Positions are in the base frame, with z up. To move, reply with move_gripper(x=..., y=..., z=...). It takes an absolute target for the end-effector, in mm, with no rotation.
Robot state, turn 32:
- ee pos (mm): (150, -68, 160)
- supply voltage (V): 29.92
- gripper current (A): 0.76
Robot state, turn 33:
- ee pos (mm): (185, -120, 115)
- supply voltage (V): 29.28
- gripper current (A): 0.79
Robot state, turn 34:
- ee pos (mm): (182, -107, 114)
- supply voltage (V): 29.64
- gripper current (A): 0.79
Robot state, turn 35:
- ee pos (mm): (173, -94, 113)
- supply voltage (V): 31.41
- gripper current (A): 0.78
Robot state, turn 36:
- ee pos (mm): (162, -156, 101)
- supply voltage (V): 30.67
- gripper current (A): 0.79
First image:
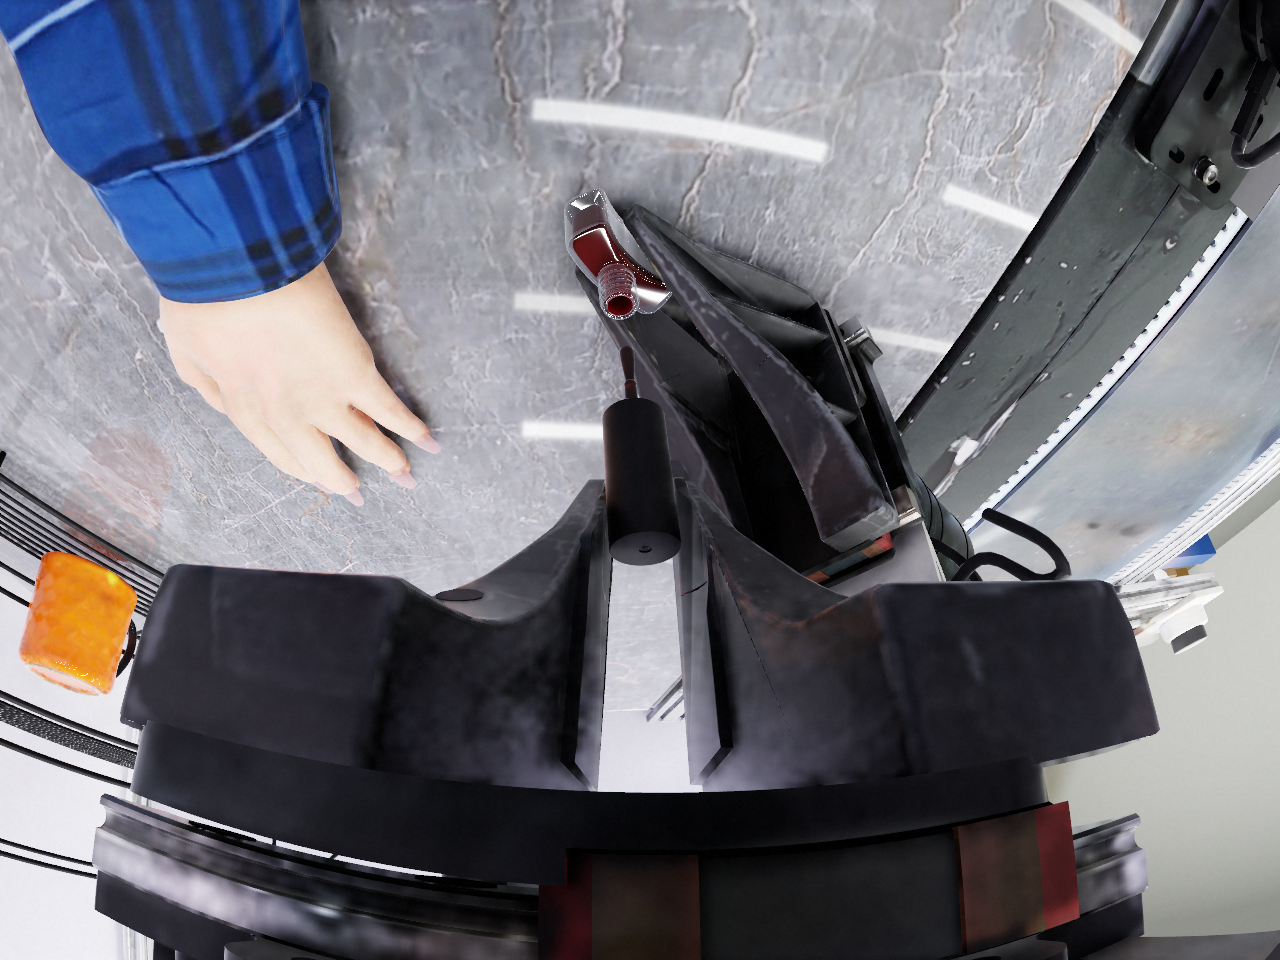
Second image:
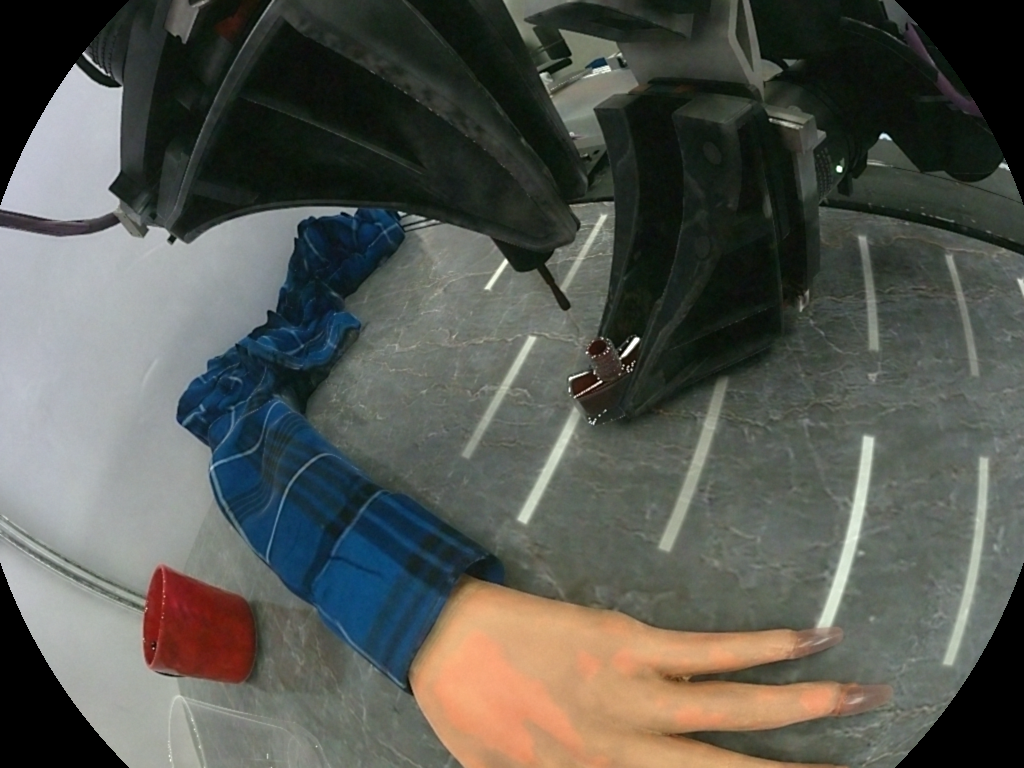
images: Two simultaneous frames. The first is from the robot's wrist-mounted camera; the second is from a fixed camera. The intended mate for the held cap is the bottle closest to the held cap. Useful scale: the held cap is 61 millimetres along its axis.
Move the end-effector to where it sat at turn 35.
move_gripper(x=173, y=-94, z=113)

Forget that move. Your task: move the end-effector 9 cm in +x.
move_gripper(x=252, y=-156, z=101)
